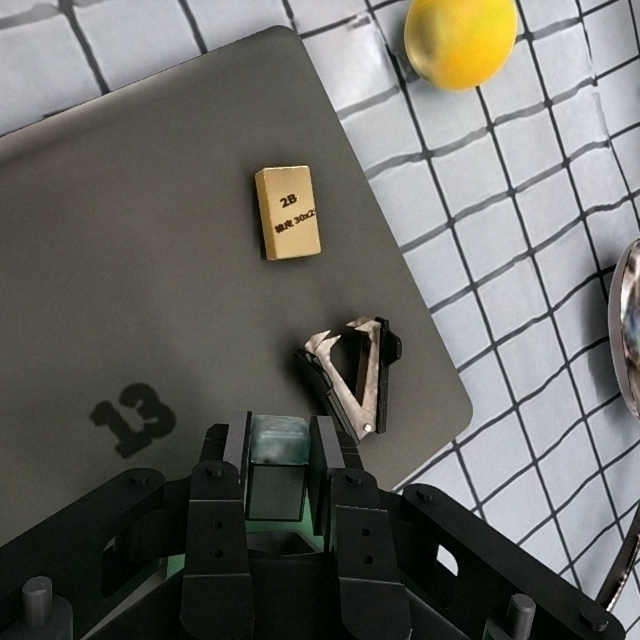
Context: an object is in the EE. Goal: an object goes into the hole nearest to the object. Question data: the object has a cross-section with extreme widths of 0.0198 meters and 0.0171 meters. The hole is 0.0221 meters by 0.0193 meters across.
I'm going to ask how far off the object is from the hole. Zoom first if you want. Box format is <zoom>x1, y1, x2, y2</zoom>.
<zoom>170, 370, 380, 580</zoom>
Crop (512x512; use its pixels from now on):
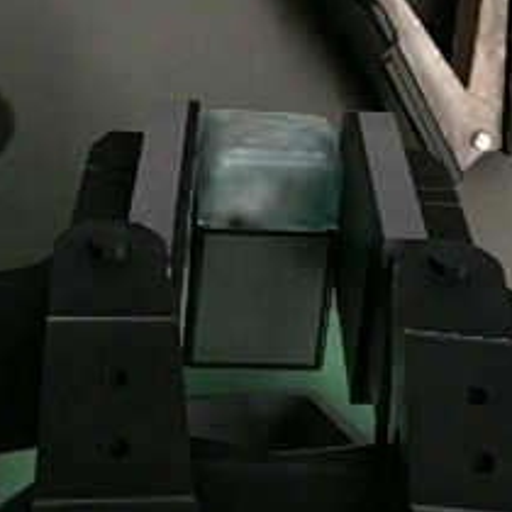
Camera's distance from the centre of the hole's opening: 21.2 cm
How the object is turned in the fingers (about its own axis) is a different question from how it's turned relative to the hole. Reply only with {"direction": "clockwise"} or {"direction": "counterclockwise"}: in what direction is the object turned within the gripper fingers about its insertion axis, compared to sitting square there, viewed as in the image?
{"direction": "counterclockwise"}
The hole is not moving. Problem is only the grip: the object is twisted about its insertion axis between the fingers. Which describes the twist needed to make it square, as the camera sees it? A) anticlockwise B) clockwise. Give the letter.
B
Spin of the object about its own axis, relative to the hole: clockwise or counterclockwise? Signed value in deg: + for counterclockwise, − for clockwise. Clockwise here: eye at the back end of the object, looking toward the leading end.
-15
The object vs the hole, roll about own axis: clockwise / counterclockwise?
Clockwise
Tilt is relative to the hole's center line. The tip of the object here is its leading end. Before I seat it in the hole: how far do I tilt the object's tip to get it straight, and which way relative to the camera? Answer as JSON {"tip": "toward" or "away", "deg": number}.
{"tip": "toward", "deg": 13}
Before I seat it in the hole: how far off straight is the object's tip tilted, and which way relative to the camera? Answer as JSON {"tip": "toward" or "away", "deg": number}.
{"tip": "away", "deg": 13}
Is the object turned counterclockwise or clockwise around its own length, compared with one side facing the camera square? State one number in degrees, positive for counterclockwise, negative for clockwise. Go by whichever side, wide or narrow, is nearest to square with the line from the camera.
7
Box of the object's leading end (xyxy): [178, 305, 323, 374]
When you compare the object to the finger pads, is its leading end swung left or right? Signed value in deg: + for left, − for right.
0
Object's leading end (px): (248, 339)
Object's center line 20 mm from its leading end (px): (262, 211)
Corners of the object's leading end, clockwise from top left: (178, 305), (311, 309), (323, 374), (180, 371)
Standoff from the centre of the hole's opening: 9 mm
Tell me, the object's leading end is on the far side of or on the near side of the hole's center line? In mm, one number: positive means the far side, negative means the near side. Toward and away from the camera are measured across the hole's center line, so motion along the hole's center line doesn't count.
6
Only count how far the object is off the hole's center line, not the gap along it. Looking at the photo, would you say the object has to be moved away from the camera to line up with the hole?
No
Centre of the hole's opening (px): (256, 423)
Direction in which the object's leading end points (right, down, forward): [-0.12, 0.97, 0.23]
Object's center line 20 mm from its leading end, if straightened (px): (261, 199)
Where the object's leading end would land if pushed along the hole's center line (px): (242, 405)
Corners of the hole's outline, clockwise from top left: (160, 402), (304, 392), (357, 444), (201, 458)
